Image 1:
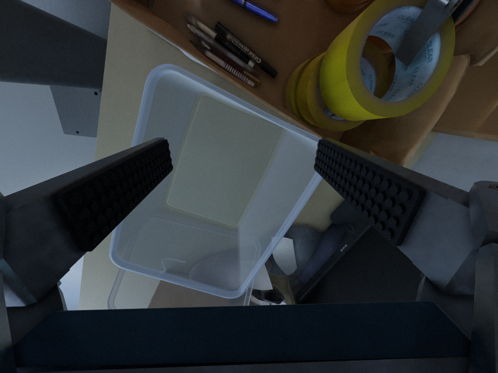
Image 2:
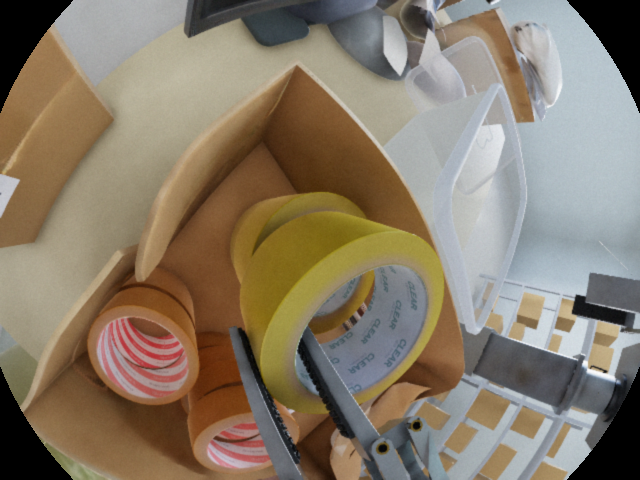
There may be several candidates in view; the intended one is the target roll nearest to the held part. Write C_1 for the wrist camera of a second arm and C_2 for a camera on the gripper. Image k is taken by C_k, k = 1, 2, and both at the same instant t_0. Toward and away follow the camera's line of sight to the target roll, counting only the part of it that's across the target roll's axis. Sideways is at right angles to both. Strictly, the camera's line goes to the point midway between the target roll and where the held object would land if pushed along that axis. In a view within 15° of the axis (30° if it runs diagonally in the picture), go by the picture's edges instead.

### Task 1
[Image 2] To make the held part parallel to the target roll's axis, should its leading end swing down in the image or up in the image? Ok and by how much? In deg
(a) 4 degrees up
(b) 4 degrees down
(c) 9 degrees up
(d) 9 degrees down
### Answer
d
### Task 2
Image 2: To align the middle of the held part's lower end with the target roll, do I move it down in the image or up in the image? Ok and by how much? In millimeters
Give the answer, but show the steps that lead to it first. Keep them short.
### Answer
Leading end at (322, 293), target roll at (323, 267)
Gap along the axis ≈ 18.5 mm
Pushed straight on, it lands at (309, 285)
Its miss has a component of 22.2 px down in the image
Scale that way ≈ 1.27 px/mm
Offset = 22.2 / 1.27 = 17.5 mm
Final answer: 17.5 mm up
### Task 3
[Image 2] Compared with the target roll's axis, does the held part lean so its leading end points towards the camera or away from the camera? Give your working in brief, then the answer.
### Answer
Leading end at (322, 293)
50 mm back along its center line: (361, 330)
If it were straight, that would be at (369, 319)
The difference has a component of 1.5 px towards the camera
At about 1.16 px/mm, that's 1.5 / 1.16 = 1.3 mm
Its tail end leans asin(1.3 / 50) = 1° that way, so its leading end points away from the camera
Final answer: away
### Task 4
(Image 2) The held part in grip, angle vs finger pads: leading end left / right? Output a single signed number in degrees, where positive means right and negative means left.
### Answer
0
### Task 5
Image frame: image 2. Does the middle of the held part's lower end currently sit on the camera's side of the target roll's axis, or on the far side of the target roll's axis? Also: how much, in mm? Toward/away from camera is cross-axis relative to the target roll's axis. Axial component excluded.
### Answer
4.2 mm to the camera's side
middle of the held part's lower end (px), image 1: (361, 74)
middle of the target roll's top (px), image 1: (346, 89)
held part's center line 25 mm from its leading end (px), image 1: (375, 68)
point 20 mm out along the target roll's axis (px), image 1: (354, 89)
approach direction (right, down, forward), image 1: [-0.03, -0.43, 0.90]
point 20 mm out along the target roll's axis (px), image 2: (338, 273)
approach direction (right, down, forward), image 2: [-0.52, -0.12, 0.85]
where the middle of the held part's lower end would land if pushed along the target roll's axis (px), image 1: (353, 76)
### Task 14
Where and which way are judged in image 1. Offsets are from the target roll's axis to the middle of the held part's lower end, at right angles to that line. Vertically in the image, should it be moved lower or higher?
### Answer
Lower
